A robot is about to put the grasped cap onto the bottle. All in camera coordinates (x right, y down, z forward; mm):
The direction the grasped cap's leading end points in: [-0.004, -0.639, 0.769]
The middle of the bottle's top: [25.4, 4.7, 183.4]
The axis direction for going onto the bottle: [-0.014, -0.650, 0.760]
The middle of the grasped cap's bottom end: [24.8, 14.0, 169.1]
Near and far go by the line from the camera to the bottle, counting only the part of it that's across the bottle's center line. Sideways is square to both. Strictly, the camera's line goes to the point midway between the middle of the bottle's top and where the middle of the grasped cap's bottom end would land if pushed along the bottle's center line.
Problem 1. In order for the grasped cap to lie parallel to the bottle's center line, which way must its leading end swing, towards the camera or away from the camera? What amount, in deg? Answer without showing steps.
Towards, 1°
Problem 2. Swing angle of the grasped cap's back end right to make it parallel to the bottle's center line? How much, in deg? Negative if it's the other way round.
0
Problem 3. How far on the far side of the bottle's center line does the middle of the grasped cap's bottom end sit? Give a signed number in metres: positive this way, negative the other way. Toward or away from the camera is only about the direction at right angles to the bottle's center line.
-0.0024
